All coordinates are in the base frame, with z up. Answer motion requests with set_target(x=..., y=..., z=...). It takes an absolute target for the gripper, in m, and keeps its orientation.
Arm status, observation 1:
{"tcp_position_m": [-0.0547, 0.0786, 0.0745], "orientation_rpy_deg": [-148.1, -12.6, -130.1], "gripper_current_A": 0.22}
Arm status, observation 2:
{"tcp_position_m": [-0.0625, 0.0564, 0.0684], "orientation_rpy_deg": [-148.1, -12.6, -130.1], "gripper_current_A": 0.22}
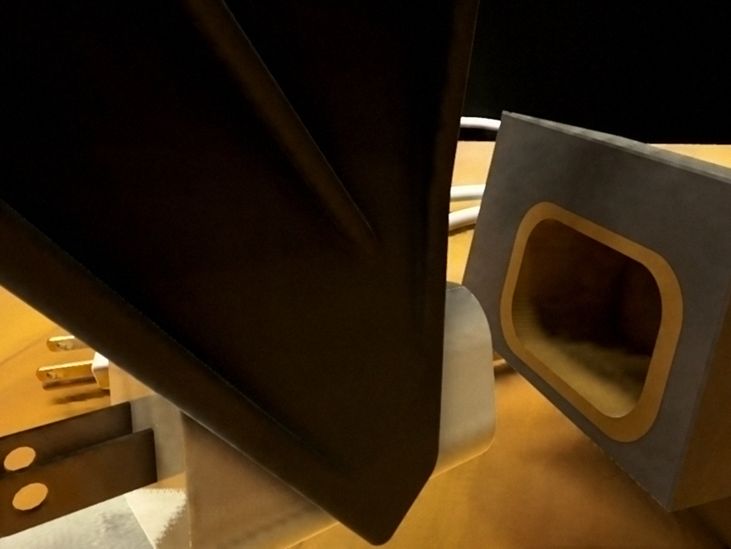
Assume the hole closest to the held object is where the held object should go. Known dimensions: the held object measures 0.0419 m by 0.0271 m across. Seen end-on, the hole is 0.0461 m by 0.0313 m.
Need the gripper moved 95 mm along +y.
set_target(x=-0.0625, y=0.1514, z=0.0684)
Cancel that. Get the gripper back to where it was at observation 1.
set_target(x=-0.0547, y=0.0786, z=0.0745)
